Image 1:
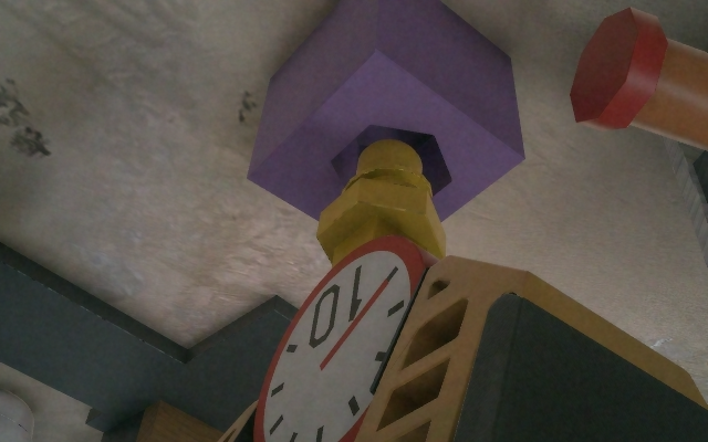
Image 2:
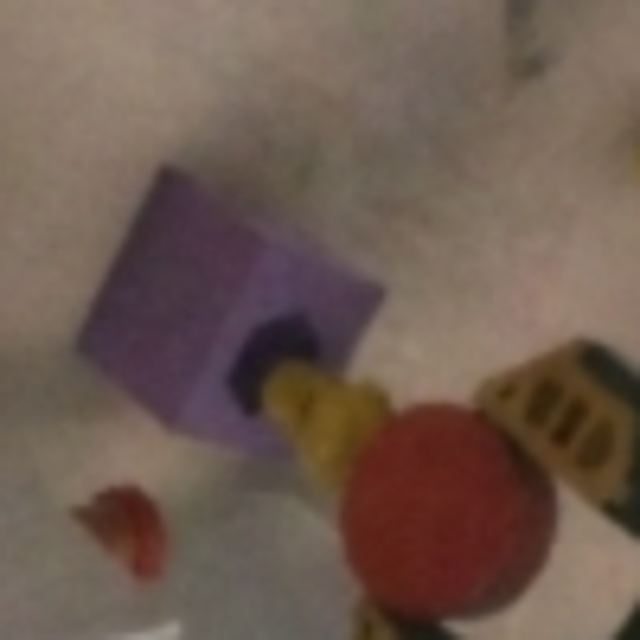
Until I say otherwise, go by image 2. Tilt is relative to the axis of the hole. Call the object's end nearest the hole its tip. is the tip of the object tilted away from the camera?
no

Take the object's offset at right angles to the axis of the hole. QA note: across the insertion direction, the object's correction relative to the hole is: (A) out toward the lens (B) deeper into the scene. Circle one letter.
A

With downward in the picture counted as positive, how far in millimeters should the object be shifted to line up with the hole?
-2.7 mm

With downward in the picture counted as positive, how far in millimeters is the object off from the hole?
+2.7 mm

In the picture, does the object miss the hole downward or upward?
It misses downward in the picture.
